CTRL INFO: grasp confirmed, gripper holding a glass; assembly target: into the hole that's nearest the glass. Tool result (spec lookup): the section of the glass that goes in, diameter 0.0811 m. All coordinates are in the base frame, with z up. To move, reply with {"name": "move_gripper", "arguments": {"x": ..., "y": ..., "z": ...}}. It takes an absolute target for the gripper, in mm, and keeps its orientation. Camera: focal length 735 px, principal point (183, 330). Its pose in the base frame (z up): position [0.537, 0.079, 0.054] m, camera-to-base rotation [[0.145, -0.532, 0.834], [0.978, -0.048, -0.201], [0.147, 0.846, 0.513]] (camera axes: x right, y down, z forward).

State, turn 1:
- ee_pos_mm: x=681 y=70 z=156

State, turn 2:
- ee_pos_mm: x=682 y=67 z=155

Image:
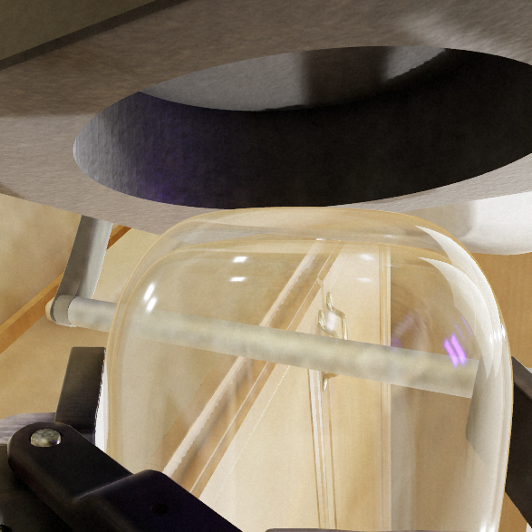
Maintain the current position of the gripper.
{"name": "move_gripper", "arguments": {"x": 682, "y": 67, "z": 155}}
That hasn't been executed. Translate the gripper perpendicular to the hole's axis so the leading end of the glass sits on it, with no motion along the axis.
{"name": "move_gripper", "arguments": {"x": 663, "y": 69, "z": 141}}
